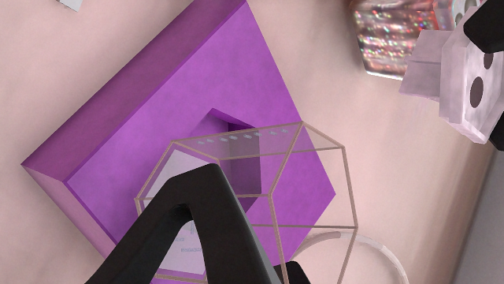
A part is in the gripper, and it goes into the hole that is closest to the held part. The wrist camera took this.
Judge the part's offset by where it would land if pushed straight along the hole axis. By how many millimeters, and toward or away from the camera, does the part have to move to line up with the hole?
14 mm away from the camera.
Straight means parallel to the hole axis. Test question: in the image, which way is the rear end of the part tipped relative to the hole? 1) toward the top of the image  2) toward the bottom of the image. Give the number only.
1
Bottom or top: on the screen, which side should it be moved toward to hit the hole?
top
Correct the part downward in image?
No
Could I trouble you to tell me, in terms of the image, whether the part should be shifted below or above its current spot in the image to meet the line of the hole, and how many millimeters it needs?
Above, 13 mm
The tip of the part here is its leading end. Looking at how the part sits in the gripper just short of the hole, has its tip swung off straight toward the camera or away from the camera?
Its tip has swung 5° toward the camera.
